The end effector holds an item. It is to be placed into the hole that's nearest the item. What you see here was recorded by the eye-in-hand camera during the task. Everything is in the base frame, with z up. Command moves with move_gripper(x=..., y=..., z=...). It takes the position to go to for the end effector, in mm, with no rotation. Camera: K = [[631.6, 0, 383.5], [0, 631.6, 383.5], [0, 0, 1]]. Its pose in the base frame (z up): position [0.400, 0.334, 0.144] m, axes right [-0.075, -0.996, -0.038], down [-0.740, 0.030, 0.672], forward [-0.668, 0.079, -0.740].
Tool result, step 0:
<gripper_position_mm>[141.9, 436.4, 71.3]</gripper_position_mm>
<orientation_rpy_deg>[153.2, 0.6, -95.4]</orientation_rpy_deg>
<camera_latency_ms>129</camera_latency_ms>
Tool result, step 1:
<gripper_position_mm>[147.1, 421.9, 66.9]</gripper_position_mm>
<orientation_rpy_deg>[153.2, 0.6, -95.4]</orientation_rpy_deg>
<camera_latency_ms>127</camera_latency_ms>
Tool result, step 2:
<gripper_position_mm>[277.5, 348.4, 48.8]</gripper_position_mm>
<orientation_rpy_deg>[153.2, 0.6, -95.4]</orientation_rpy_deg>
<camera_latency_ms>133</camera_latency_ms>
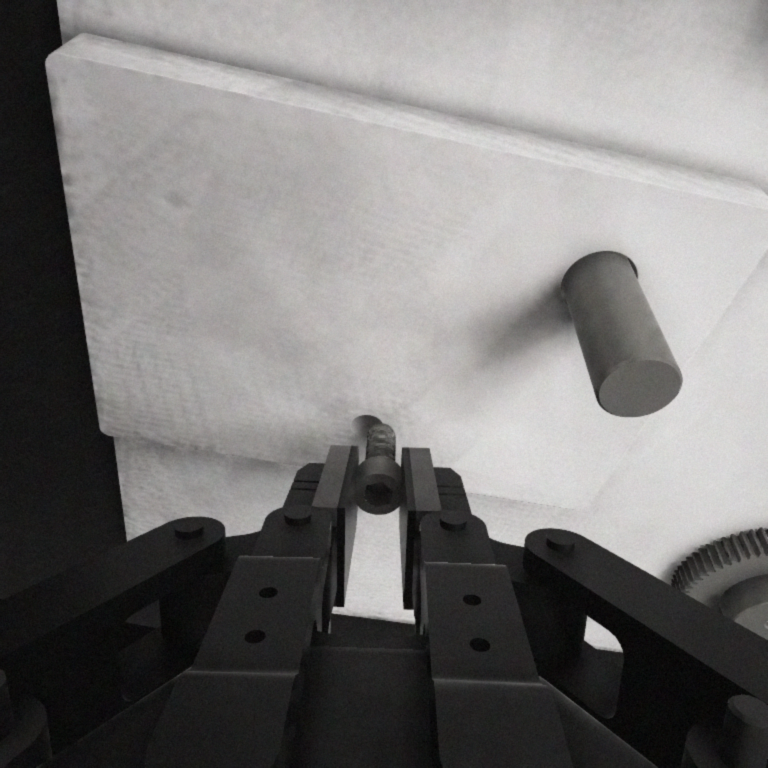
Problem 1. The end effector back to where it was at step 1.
move_gripper(x=147.1, y=421.9, z=66.9)
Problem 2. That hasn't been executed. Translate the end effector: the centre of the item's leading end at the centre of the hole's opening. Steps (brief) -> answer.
Now at [277.5, 348.4, 48.8]
Move by [0.8, 4.2, -2.8]
x: 277.5 + 0.8 = 278.3
y: 348.4 + 4.2 = 352.6
z: 48.8 - 2.8 = 46.0
Answer: move_gripper(x=278.3, y=352.6, z=46.0)
